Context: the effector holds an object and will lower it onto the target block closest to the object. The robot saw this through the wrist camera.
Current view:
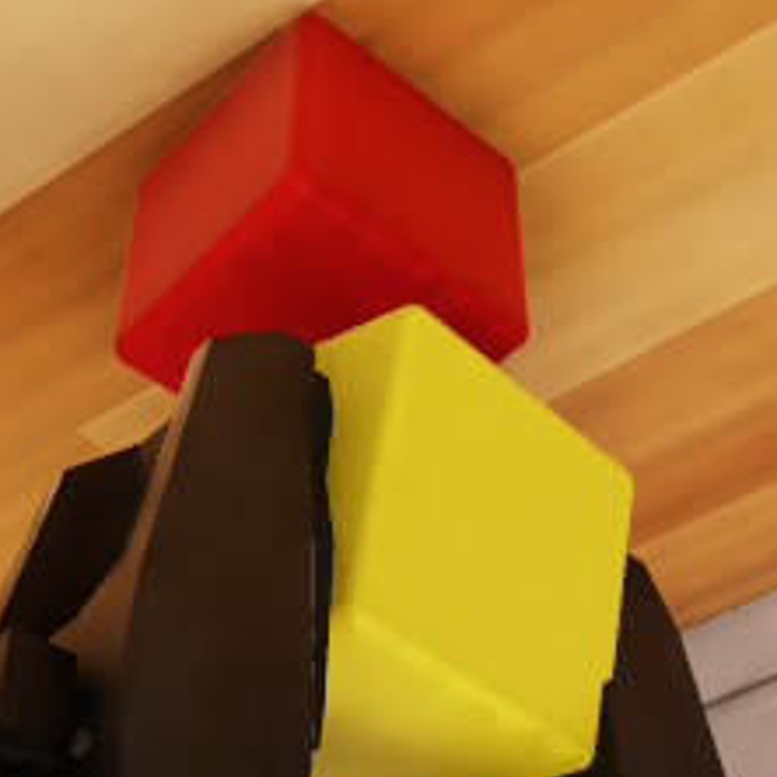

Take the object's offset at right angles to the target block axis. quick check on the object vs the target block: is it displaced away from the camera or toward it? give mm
toward the camera, 5.9 mm
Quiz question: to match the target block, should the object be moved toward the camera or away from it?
Away from it
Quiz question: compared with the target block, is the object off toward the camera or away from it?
Toward it
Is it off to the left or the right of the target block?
right
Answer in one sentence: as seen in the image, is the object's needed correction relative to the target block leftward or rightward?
Its needed correction is leftward.
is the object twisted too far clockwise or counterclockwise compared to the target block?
clockwise
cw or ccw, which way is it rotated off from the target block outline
cw
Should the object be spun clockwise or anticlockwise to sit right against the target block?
anticlockwise
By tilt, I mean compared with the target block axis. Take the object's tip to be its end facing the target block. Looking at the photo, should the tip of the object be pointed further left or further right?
It should be pointed further left.
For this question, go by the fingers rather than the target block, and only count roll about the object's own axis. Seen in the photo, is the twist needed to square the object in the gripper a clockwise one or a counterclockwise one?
It's a counterclockwise twist.
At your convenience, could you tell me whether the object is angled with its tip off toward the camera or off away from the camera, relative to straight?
Toward
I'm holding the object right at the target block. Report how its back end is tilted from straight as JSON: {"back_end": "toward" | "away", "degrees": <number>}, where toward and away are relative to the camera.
{"back_end": "away", "degrees": 13}
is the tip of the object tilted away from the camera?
no
